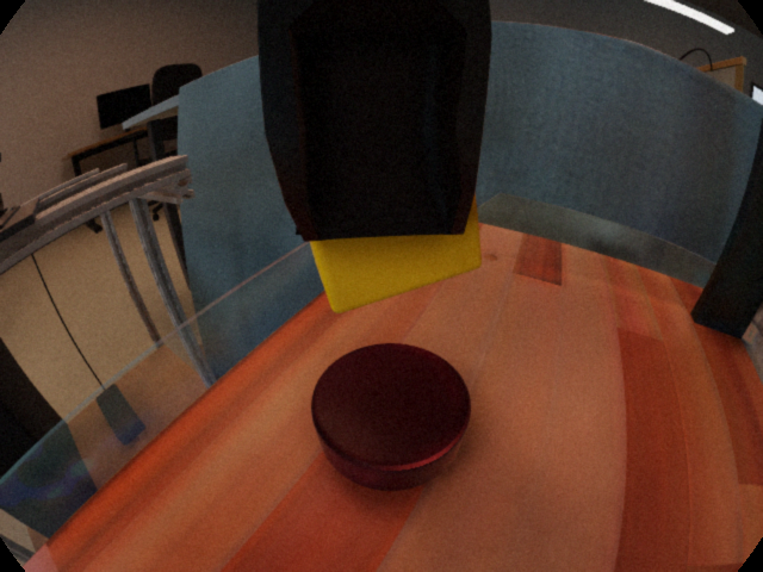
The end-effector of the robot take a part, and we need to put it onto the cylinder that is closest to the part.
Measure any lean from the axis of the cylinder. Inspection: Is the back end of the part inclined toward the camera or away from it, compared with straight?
The back end is inclined 8° away from the camera.
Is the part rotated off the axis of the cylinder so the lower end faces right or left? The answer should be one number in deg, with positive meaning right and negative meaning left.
11
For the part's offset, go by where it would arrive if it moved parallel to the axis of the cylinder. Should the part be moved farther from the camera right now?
No
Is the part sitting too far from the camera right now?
Yes
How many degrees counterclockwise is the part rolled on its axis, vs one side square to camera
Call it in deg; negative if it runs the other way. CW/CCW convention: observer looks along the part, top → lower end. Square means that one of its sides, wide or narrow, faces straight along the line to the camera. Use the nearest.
14
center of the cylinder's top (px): (391, 395)
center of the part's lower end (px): (388, 266)
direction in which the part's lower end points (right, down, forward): [0.19, 0.89, 0.42]
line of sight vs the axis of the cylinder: 37°
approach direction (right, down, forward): [0.01, 0.84, 0.55]
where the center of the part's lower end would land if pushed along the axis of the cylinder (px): (388, 370)
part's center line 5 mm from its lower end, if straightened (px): (388, 244)
